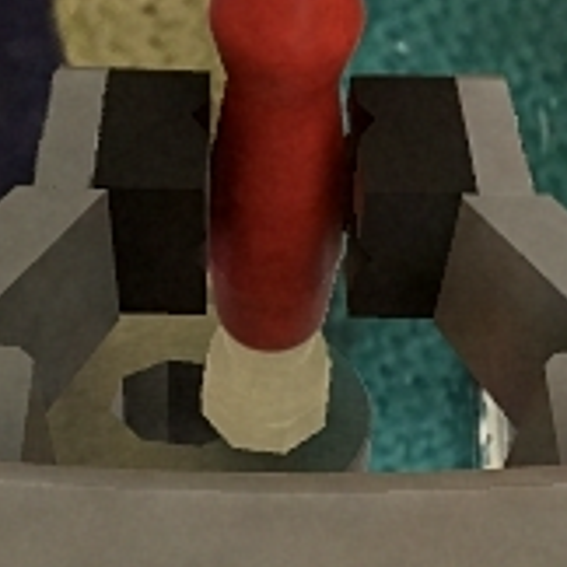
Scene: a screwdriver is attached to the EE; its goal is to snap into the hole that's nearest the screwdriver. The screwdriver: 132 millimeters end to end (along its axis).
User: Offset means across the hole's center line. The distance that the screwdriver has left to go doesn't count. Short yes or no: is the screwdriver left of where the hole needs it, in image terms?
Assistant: No

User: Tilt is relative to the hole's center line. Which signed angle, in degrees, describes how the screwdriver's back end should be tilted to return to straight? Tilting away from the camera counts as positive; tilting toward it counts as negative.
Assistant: +19°

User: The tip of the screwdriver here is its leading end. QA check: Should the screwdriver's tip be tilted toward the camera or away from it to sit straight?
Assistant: The tip should be tilted 19° toward the camera.

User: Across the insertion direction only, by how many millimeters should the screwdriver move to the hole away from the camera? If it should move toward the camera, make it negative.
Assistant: +6.2 mm

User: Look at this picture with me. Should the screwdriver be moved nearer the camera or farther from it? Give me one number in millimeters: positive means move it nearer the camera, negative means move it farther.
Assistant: -6.2 mm

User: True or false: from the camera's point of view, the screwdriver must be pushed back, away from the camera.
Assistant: True
